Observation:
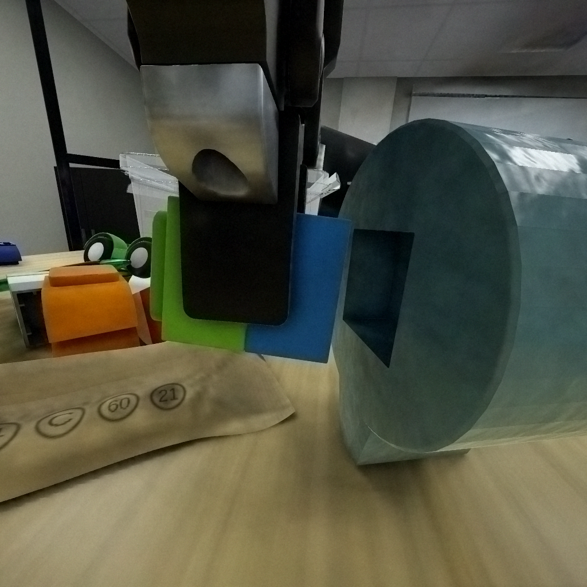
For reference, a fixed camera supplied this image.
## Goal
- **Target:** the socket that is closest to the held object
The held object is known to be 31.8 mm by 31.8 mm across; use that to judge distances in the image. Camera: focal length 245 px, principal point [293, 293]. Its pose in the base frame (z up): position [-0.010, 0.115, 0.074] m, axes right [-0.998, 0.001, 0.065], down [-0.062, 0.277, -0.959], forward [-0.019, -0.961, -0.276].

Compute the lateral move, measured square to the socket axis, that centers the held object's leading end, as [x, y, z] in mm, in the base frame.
[0.1, -0.5, -0.4]
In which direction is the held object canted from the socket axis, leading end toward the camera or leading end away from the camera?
Toward
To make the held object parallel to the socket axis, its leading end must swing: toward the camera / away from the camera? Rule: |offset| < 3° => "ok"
Away
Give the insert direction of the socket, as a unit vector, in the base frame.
[-0.99, -0.16, 0.00]
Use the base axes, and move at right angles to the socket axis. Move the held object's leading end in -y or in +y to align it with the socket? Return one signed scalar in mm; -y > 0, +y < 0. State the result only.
0.5
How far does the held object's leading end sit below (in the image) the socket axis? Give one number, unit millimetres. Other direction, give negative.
-0.3
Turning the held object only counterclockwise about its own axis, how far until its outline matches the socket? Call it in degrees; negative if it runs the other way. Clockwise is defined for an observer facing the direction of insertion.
-6
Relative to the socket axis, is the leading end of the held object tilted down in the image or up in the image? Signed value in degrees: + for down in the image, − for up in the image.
7
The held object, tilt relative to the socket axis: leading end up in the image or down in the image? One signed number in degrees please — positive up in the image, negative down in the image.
-7
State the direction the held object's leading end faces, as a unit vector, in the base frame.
[-1.00, 0.05, -0.06]
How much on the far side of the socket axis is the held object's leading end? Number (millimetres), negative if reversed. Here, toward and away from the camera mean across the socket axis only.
-0.6
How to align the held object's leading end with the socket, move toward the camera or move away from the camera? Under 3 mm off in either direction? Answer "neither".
neither
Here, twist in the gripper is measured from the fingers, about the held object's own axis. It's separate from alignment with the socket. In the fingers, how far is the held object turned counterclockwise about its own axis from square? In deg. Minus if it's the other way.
7
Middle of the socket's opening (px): [368, 287]
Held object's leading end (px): [330, 285]
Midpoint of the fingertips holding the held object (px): [260, 294]
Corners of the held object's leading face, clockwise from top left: [333, 232], [352, 219], [327, 364], [318, 324]
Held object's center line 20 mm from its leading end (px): [259, 276]
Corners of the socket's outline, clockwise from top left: [353, 228], [414, 232], [388, 369], [342, 319]
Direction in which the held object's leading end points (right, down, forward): [0.99, 0.14, -0.01]
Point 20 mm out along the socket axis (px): [300, 286]
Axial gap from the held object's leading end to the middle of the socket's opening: 11.6 mm
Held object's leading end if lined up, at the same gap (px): [330, 287]
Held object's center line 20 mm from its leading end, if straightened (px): [258, 284]
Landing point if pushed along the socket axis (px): [369, 286]
